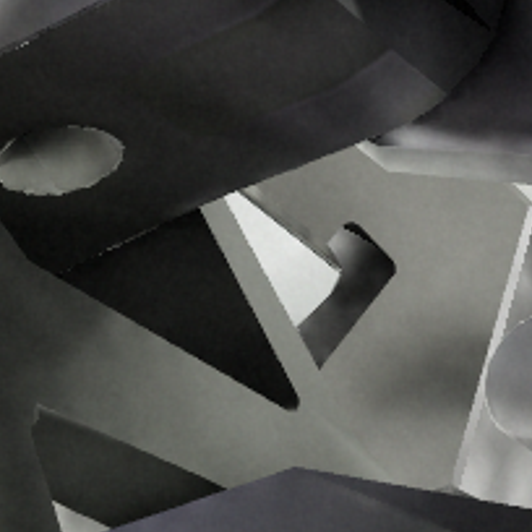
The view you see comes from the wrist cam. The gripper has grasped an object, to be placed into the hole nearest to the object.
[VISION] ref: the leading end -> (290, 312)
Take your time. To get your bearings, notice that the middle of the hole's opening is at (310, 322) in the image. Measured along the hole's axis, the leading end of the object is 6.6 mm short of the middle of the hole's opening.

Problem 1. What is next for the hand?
Tilt the object's back end 6.8 degrees down in the image and 2.6 degrees closer to the camera, pivoting on its leading end. Turn it 8.7 degrees counterclockwise, as seen from its back end. Shift the object 4.6 mm farther from the camera. Then push it straight in.
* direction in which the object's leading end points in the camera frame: [0.61, 0.50, 0.61]
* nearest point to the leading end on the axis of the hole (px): (255, 293)
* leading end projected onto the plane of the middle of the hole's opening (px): (346, 342)
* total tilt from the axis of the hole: 7.2 degrees
